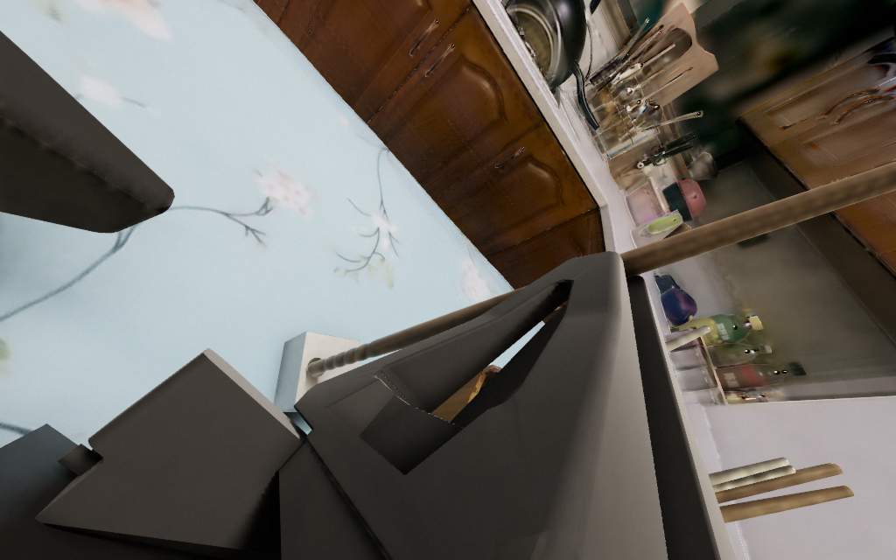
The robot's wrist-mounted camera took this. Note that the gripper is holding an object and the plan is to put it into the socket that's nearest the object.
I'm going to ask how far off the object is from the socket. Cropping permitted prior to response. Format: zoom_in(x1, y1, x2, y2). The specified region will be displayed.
zoom_in(270, 310, 370, 410)
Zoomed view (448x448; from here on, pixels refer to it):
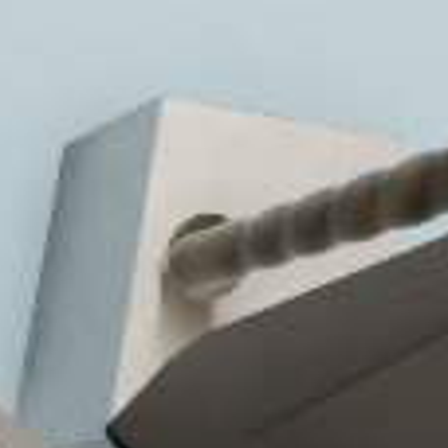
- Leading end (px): [192, 264]
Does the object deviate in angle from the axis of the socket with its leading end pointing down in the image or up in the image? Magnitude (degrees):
0°
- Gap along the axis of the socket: 2.4 mm
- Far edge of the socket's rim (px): [248, 243]
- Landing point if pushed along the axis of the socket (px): [184, 266]
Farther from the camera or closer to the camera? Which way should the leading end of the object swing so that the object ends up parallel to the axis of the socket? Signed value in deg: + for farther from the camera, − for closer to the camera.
-1
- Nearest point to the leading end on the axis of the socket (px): [216, 254]
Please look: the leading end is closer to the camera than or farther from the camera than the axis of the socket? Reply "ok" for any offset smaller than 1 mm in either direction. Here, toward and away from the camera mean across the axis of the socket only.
Closer
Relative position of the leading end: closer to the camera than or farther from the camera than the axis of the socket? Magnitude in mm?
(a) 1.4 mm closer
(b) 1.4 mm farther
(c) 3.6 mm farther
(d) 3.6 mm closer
d
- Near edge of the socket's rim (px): [166, 270]
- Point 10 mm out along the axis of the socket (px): [242, 245]
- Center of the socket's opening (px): [208, 256]
